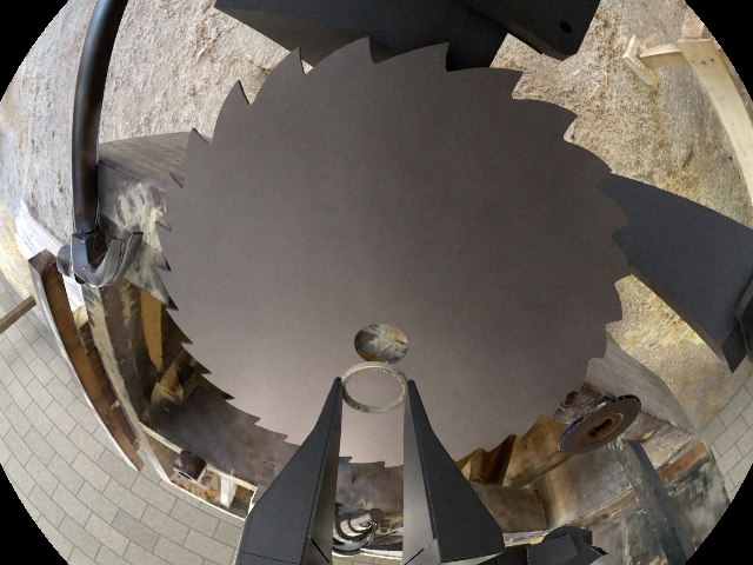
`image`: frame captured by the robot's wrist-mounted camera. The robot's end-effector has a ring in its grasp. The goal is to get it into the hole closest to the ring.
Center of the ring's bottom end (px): (374, 387)
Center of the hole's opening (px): (381, 345)
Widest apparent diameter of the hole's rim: 55 px
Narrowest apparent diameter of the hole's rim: 41 px
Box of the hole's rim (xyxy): [354, 323, 408, 365]
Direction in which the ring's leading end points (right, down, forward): [0.00, -0.40, 0.92]
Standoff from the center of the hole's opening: 0.0365 m
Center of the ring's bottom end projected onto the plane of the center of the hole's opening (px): (381, 336)
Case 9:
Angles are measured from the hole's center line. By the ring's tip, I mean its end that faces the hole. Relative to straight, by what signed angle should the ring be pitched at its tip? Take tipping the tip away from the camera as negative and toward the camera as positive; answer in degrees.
+5°
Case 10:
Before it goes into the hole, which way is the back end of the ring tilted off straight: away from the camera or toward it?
The back end is tilted 5° toward the camera.
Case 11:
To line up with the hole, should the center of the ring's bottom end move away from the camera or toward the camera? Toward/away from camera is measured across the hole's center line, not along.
Away
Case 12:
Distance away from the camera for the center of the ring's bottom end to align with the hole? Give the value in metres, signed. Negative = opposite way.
+0.0063
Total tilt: 7°
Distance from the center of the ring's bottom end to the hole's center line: 0.0063 m
